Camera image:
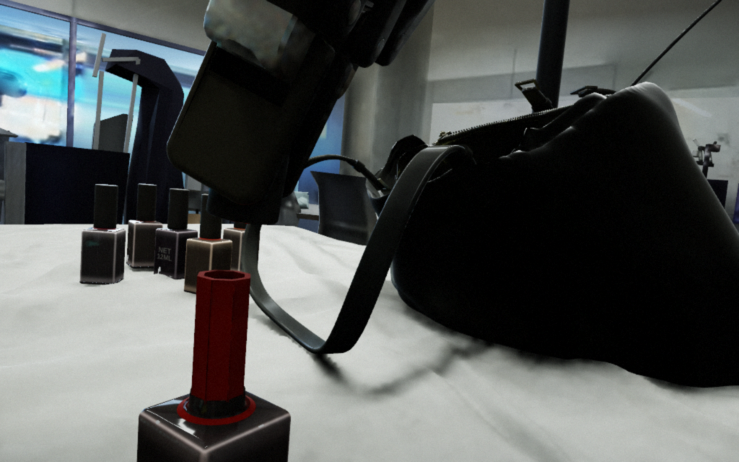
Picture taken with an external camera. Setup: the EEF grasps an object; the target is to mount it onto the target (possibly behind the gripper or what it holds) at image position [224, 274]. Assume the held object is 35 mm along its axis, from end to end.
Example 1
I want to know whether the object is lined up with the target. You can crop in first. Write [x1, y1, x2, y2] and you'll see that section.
[150, 140, 290, 280]
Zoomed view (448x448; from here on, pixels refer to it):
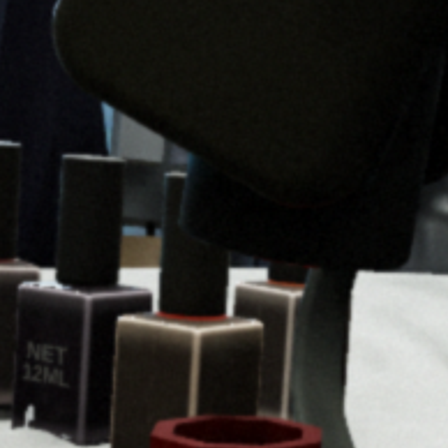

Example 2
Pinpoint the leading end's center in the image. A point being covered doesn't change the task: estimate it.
(295, 243)

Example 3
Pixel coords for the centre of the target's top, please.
(238, 430)

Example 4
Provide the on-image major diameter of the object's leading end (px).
233

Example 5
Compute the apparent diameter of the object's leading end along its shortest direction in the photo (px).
42

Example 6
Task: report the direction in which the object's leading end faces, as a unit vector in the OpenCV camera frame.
[-0.20, 0.96, 0.17]

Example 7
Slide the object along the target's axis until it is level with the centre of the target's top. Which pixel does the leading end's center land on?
(283, 426)

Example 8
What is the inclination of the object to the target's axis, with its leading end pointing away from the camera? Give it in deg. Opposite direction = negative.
6

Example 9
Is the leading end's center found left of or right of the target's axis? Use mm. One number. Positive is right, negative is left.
3.2

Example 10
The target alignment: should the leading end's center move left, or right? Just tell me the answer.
Left

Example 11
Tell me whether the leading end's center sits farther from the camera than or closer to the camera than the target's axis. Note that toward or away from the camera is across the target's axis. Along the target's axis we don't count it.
Farther

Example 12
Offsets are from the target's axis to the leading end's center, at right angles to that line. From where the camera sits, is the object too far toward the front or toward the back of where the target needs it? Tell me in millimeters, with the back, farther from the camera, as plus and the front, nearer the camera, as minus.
+2.2 mm

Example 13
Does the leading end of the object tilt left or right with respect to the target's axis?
Left

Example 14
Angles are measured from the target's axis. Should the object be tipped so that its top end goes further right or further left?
left
